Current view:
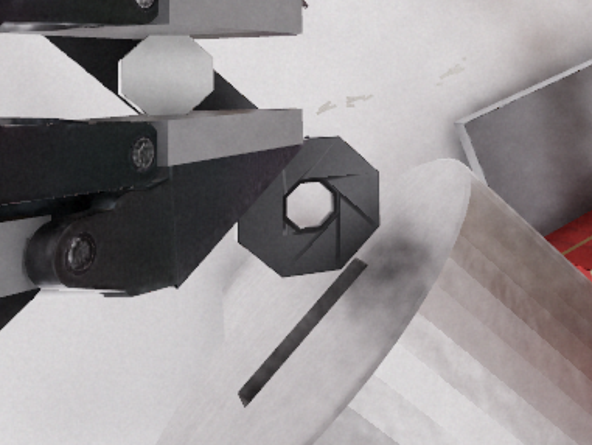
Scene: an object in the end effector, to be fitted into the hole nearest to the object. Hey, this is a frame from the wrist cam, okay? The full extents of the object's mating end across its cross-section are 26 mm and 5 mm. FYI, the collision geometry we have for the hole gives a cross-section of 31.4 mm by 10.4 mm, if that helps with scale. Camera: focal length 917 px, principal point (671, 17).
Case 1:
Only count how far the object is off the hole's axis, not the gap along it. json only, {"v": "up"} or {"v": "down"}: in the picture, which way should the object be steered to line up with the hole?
{"v": "down"}
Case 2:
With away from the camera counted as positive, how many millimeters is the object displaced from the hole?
1.7 mm
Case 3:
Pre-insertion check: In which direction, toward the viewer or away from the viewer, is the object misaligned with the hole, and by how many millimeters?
Away from the viewer, 1.7 mm
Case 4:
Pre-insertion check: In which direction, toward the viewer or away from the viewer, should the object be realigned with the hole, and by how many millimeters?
Toward the viewer, 1.7 mm
